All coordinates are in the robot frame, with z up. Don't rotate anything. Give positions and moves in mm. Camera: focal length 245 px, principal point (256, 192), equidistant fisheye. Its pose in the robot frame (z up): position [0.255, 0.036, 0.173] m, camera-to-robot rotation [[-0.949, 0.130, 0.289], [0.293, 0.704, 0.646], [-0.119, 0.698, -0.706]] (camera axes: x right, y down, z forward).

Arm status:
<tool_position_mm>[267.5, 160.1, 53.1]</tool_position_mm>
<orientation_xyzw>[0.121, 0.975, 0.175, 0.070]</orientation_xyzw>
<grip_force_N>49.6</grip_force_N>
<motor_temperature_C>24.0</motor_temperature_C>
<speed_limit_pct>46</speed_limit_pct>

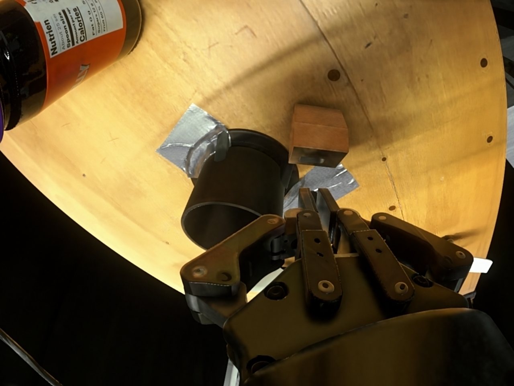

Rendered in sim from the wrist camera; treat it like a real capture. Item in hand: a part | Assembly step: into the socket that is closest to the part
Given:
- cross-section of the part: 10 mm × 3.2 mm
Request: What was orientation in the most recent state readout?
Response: [0.121, 0.975, 0.175, 0.070]
